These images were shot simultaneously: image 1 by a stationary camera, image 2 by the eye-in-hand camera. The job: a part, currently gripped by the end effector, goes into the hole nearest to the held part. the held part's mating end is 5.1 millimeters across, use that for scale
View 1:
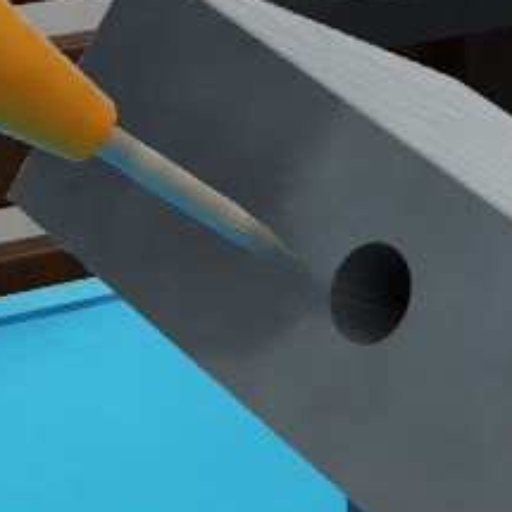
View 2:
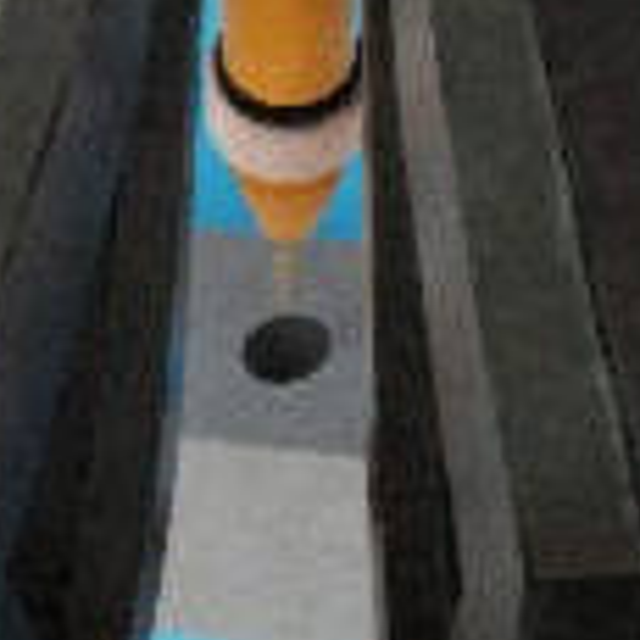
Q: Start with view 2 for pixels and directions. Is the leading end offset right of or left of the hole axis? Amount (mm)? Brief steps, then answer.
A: Leading end at (287, 307), hole at (286, 348)
Gap along the axis ≈ 6.8 mm
Pushed straight in, it lands at (306, 352)
Its miss has a component of 16.7 px right
Scale that way ≈ 12.45 px/mm
Offset = 16.7 / 12.45 = 1.3 mm
Final answer: right, 1.3 mm

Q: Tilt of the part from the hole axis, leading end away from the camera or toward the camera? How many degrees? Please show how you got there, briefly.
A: Leading end at (287, 307)
30 mm back along its center line: (288, 144)
If it were straight, that would be at (193, 68)
The difference has a component of 87.4 px toward the camera
At about 10.06 px/mm, that's 87.4 / 10.06 = 8.7 mm
Its tail end leans asin(8.7 / 30) = 17° that way, so its leading end points away from the camera
Final answer: away, 17°

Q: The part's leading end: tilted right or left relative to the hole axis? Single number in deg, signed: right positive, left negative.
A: -8

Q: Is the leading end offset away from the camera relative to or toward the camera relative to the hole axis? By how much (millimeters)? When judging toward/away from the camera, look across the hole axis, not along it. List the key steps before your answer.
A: View 2: leading end at (287, 307), hole at (286, 348)
View 1: leading end at (292, 260), hole at (370, 293)
Let g be the gap along the axis, d the offset away from view 2's camera, and s the offset to the right in view 2
s ≈ 1.3 mm
In view 2 it looks 3.2 mm out along the axis: 0.6 g + 0.8 d - 0.01 s = 3.2
In view 1 it looks 5.7 mm out along the axis: 0.66 g - 0.2 d + 0.73 s = 5.7
Solving: g = 6.9 mm, d = -1.1 mm
Final answer: toward, 1.1 mm
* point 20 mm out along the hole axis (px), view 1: (170, 237)
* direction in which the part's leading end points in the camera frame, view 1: [0.65, 0.49, 0.58]
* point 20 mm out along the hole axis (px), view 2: (227, 206)
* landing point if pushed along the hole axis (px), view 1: (356, 279)
